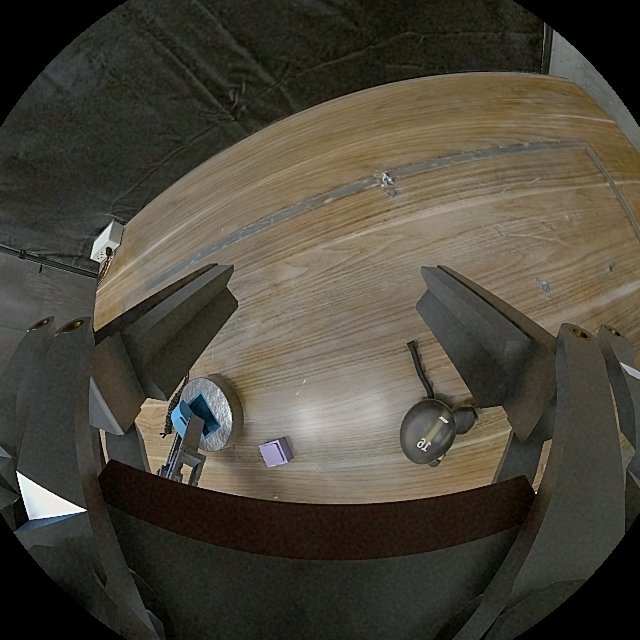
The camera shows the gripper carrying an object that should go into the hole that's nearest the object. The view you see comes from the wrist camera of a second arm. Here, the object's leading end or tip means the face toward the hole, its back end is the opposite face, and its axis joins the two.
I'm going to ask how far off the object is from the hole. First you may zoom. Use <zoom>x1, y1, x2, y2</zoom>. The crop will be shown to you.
<zoom>150, 360, 250, 460</zoom>
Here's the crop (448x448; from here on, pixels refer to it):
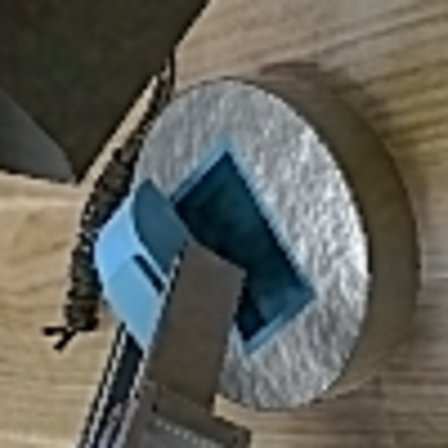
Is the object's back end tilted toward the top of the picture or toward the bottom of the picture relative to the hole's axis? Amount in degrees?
16° down
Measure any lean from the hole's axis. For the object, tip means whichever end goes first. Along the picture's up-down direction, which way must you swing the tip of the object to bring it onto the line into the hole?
Downward
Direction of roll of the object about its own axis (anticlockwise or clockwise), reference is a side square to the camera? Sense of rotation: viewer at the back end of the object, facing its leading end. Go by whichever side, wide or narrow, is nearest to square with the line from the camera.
Anticlockwise
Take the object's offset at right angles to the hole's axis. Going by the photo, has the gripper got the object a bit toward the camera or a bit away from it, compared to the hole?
A bit away from the camera, 17.8 mm.
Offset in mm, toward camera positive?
-17.8 mm
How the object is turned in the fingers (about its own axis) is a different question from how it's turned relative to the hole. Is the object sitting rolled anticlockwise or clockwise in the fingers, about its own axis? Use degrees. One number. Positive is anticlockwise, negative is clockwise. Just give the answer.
-2
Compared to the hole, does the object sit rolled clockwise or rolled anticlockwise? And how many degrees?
2° clockwise
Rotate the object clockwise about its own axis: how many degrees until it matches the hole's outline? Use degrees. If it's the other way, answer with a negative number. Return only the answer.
-2
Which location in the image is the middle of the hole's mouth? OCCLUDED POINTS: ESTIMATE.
[235, 247]
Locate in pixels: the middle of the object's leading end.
[173, 258]
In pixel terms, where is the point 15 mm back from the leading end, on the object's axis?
[142, 276]
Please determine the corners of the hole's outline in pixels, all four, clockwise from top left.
[228, 148], [307, 289], [246, 344], [172, 208]
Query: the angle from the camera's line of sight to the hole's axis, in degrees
47
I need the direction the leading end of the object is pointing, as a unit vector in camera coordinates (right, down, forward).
[0.28, -0.10, 0.96]
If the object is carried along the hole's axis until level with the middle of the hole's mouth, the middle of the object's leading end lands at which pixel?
[201, 253]
